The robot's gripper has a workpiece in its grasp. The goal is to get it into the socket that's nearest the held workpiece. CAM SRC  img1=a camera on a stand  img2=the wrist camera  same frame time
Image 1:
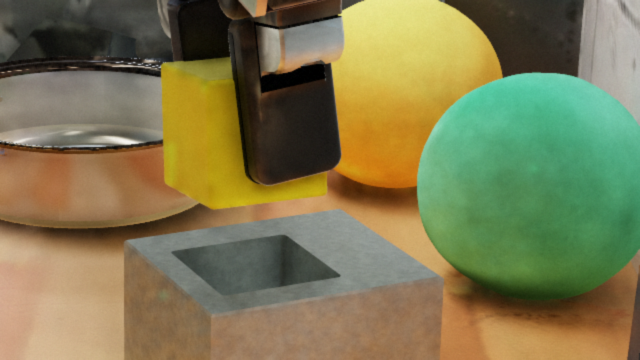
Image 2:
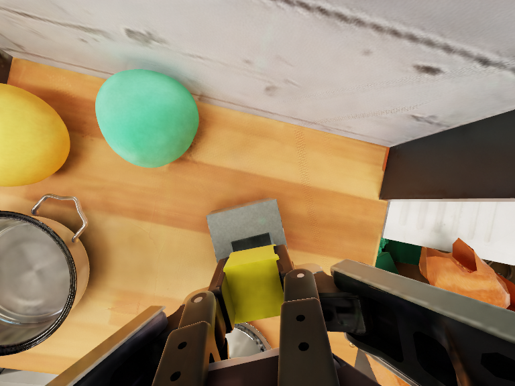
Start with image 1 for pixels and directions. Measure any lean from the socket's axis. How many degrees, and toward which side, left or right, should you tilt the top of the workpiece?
2 degrees, right
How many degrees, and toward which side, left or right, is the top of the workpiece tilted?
2 degrees, left
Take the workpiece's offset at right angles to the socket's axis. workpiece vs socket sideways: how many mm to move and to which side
2.6 mm, right
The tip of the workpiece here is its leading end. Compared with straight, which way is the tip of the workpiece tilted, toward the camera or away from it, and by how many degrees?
Toward the camera, 6°
